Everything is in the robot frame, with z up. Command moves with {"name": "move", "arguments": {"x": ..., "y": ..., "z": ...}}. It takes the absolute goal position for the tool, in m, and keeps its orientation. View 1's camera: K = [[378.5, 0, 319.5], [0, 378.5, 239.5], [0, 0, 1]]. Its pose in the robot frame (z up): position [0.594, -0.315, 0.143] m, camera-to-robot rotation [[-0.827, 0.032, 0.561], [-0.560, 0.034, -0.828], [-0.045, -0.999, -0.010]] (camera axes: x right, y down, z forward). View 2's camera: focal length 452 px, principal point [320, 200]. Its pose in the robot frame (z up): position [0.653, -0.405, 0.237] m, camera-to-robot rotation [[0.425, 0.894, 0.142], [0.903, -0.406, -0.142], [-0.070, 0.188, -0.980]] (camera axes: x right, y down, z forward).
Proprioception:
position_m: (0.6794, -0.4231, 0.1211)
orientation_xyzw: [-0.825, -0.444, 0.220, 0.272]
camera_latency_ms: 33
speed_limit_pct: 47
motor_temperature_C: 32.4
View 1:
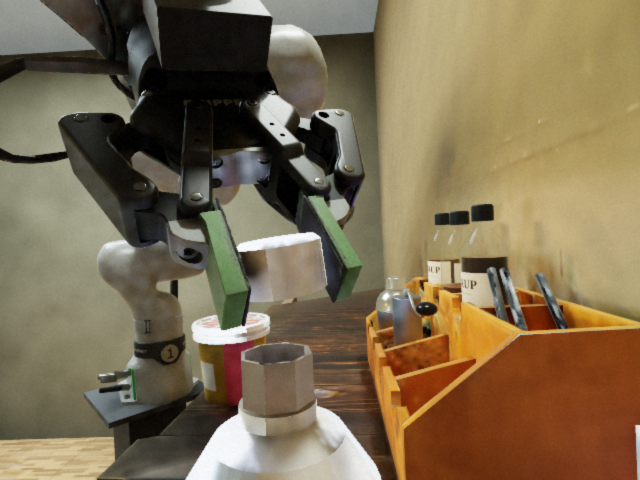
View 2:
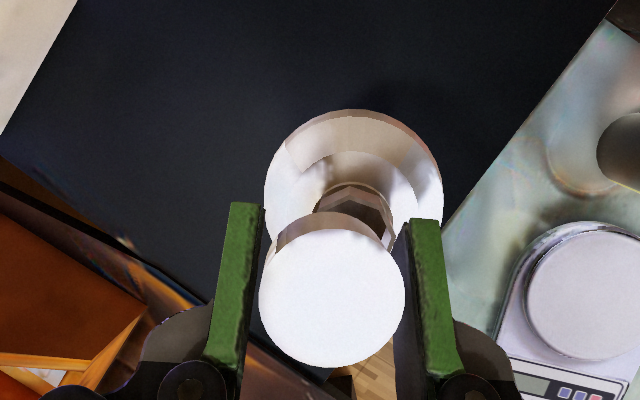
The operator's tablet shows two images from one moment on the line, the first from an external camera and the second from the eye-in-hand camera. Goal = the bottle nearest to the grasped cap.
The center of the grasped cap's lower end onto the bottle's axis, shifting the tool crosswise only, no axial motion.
{"name": "move", "arguments": {"x": 0.6793, "y": -0.4162, "z": 0.1211}}

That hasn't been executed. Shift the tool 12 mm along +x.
{"name": "move", "arguments": {"x": 0.6914, "y": -0.4231, "z": 0.1211}}
